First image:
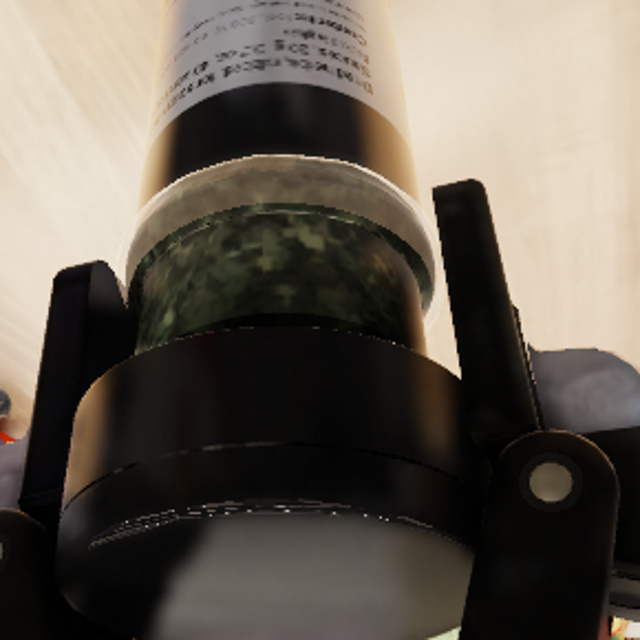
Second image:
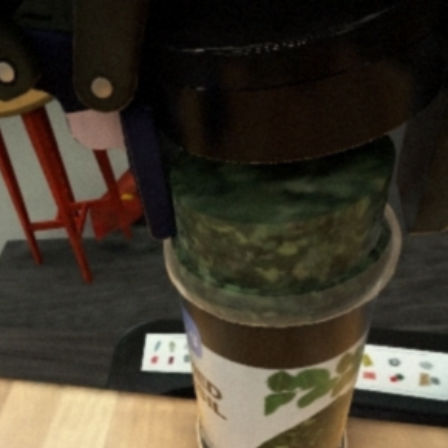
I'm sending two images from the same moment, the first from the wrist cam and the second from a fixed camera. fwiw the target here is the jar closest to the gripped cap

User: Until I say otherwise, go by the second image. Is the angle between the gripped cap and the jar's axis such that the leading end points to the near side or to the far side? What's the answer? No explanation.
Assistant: far side
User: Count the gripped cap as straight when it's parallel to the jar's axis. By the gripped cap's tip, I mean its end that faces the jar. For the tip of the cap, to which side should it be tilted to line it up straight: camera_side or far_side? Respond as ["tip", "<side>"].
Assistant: ["tip", "camera_side"]
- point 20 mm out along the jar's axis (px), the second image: (274, 60)
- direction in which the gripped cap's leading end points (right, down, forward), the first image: [0.01, -0.82, 0.57]
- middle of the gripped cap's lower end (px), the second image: (285, 87)
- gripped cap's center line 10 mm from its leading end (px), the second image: (286, 36)
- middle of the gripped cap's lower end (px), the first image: (278, 442)
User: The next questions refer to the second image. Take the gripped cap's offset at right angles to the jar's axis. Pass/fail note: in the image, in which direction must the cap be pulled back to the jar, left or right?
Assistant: Left
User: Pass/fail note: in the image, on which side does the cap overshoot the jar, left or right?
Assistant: Right
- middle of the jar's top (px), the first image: (281, 407)
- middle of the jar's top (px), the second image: (272, 159)
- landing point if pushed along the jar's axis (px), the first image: (277, 371)
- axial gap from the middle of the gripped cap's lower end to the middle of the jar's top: 10.7 mm
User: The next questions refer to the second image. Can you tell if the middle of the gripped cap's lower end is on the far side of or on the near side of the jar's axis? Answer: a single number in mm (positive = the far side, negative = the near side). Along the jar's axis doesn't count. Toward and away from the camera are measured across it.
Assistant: 8.3
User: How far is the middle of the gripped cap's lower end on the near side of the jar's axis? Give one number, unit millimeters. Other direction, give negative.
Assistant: -8.3
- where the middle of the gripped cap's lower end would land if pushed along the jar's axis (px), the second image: (284, 136)
